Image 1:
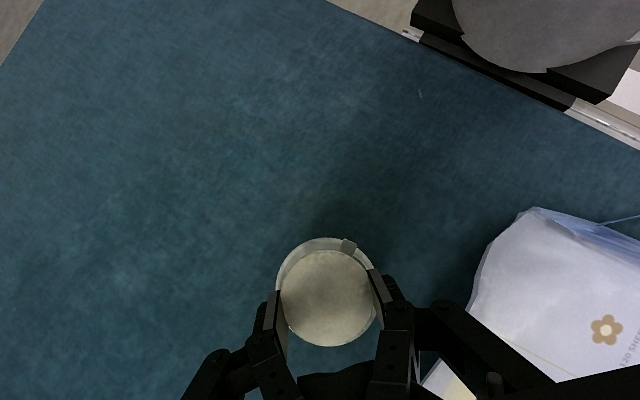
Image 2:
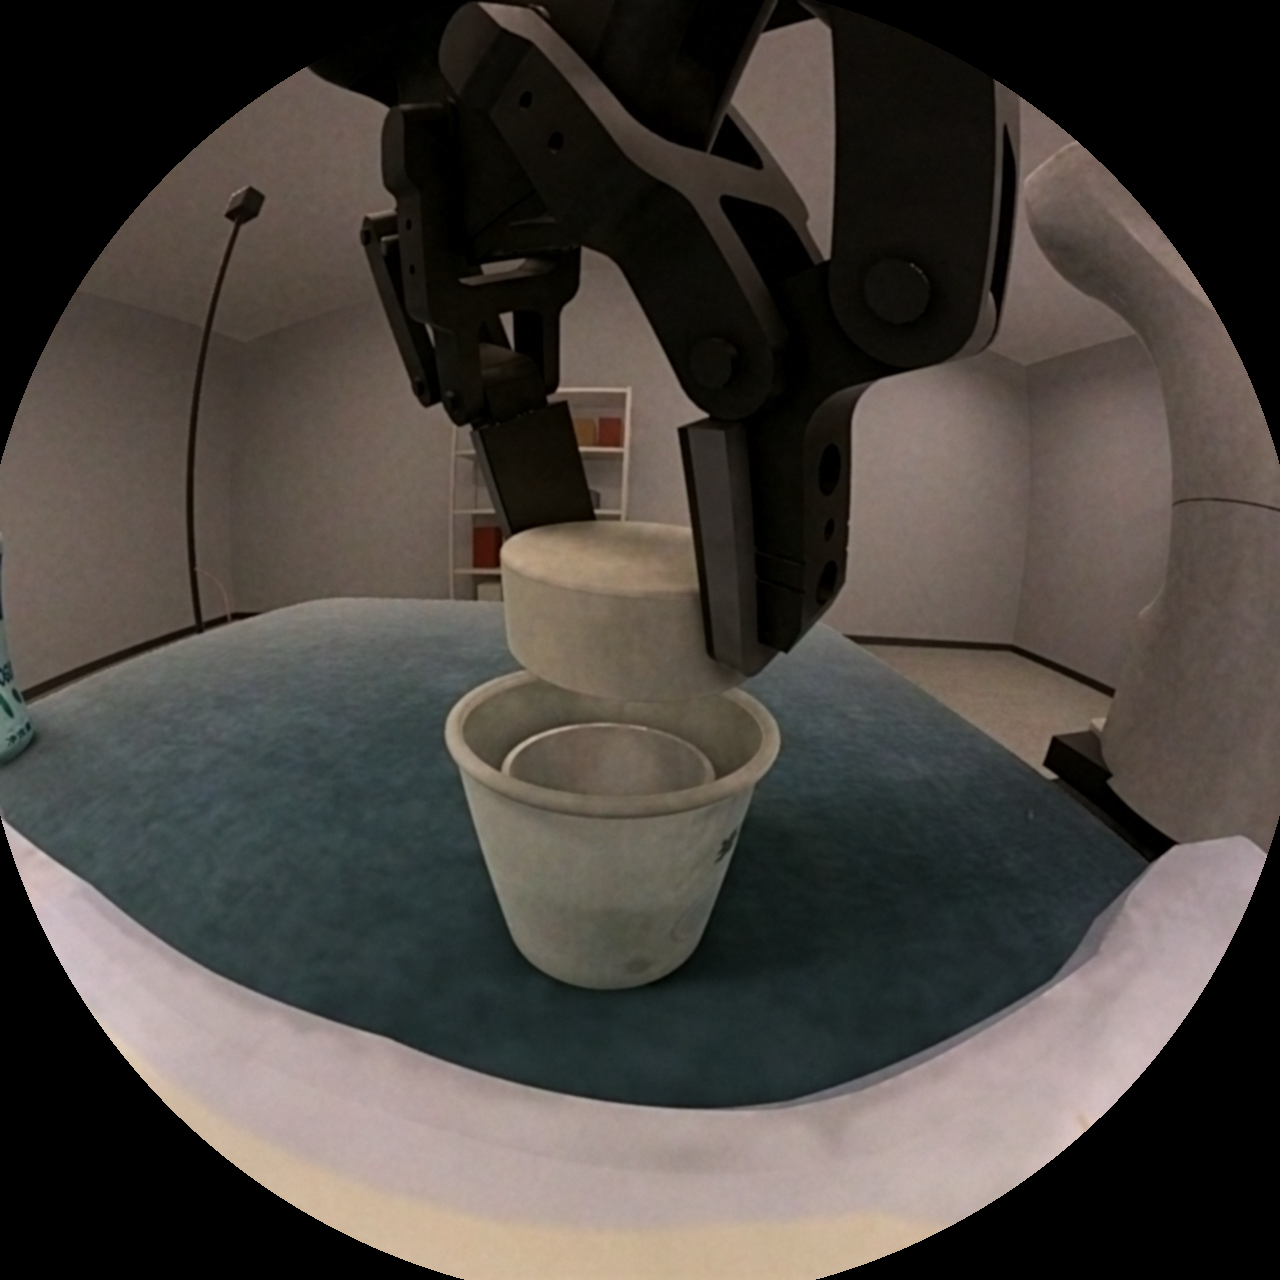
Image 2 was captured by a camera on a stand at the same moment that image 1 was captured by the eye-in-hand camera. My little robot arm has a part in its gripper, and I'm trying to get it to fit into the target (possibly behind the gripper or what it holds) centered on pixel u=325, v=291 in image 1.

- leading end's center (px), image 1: (326, 290)
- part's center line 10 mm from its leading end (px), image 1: (326, 294)
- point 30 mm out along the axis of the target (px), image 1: (318, 299)
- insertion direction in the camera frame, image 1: [0.17, 0.12, 0.98]
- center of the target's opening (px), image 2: (613, 709)
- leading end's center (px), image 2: (636, 634)
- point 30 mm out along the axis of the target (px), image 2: (617, 574)
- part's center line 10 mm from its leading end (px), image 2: (639, 589)
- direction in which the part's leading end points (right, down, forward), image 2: [-0.07, 0.91, 0.41]
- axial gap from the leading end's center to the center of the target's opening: 17.6 mm
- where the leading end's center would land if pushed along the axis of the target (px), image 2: (633, 712)
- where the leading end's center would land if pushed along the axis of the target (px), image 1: (330, 286)
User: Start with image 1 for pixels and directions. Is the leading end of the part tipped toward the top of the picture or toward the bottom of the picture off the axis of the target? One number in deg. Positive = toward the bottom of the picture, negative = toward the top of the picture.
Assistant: -4
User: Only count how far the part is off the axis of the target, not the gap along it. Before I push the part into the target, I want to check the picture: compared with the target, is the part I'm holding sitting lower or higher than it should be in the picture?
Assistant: higher
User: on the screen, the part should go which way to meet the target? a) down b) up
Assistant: a
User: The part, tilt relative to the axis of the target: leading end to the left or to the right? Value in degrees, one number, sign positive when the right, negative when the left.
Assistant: -10
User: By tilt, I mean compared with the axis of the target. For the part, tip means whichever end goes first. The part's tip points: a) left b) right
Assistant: a
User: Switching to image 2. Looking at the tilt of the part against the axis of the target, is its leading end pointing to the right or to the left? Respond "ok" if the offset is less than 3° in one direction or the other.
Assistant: ok
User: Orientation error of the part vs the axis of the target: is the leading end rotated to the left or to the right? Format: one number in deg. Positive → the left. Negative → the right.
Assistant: 1
